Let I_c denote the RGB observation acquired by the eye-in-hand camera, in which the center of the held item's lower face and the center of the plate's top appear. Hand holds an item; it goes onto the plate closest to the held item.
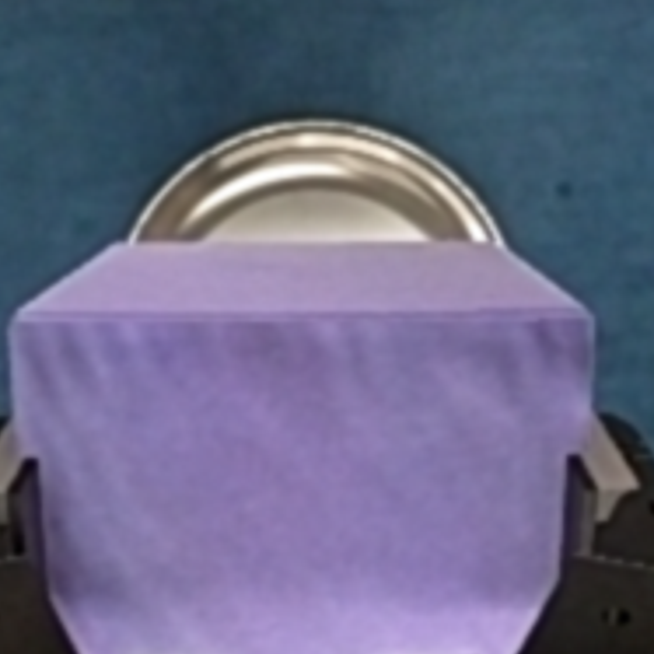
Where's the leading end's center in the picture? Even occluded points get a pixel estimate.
(306, 436)
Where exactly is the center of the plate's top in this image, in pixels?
(315, 336)
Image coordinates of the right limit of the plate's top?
(481, 336)
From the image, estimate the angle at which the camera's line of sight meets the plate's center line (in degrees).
12.1
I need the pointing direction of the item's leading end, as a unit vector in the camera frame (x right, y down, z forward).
[0.02, -0.09, 1.00]
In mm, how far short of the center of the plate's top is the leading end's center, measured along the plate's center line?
Hard to tell when looking along the axis: roughly 148 to 184 mm. A look from the side would help.
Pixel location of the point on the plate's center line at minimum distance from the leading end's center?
(316, 508)
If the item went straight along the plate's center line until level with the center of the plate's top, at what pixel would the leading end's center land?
(308, 293)
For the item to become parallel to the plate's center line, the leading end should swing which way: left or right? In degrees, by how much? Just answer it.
0.5° right
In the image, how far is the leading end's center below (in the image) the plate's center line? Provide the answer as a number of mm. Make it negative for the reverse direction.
-14.3
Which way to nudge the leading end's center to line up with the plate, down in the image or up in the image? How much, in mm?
14.3 mm down
